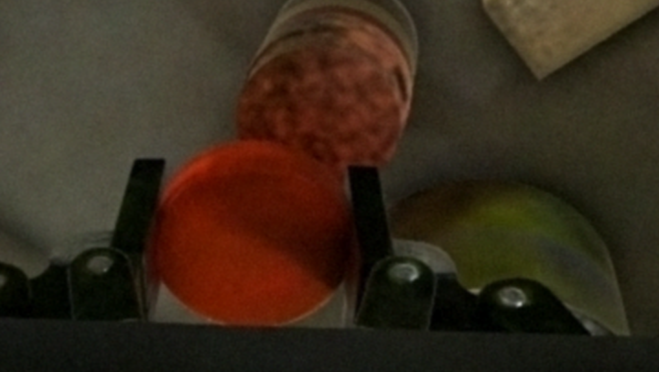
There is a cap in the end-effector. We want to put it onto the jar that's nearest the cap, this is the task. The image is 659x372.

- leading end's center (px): x=253, y=226
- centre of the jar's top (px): x=316, y=124
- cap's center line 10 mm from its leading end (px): x=252, y=252
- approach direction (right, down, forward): [0.20, -0.55, 0.81]
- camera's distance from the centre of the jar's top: 21.5 cm
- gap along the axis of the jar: 31 mm
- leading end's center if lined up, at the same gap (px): x=299, y=191
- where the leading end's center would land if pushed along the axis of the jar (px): x=275, y=158

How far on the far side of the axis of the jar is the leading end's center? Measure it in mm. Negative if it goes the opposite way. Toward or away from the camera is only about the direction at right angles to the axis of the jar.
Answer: +12

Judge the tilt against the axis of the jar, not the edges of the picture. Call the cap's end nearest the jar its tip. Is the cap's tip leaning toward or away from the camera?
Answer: It's leaning away from the camera.

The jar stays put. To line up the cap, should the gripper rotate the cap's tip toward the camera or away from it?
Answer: Rotate the tip 2° toward the camera.
